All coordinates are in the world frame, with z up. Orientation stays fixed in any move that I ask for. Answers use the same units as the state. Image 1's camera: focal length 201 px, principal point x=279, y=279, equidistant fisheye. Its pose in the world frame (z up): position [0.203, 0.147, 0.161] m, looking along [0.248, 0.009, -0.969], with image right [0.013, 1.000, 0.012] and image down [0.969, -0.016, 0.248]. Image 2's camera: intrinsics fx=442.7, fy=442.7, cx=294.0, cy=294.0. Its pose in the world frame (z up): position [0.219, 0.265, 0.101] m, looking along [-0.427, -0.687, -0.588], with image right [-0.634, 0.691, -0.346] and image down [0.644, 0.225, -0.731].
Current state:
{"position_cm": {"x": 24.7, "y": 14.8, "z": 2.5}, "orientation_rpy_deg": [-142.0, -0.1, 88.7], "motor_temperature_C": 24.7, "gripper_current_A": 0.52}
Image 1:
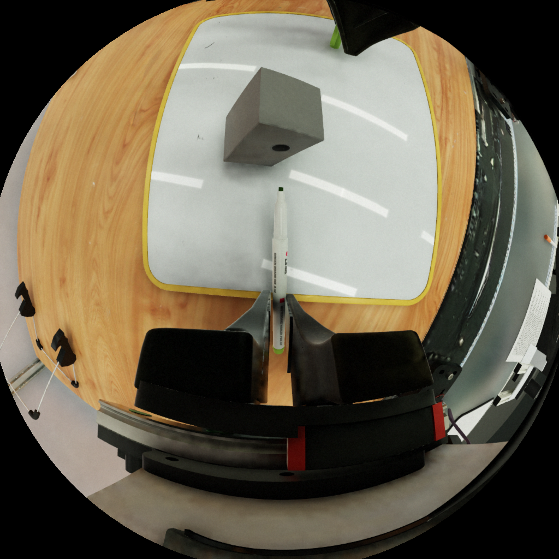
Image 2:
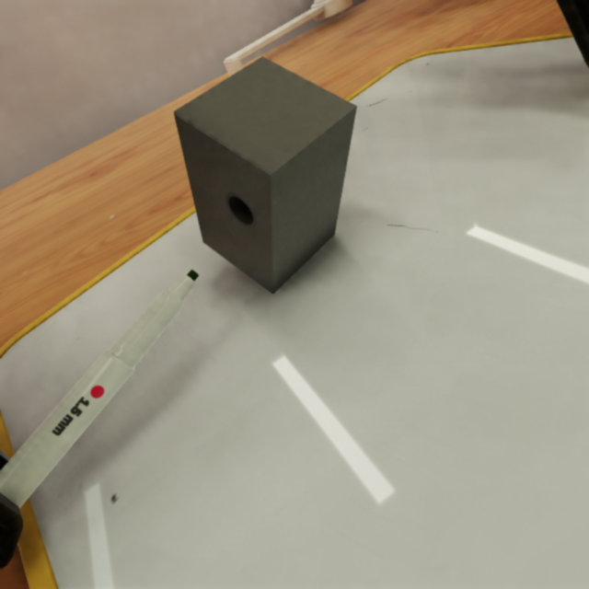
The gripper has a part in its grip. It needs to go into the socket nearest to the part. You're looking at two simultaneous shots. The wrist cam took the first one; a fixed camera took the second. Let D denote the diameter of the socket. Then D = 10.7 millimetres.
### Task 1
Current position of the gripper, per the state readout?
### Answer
{"x": 24.7, "y": 14.8, "z": 2.5}
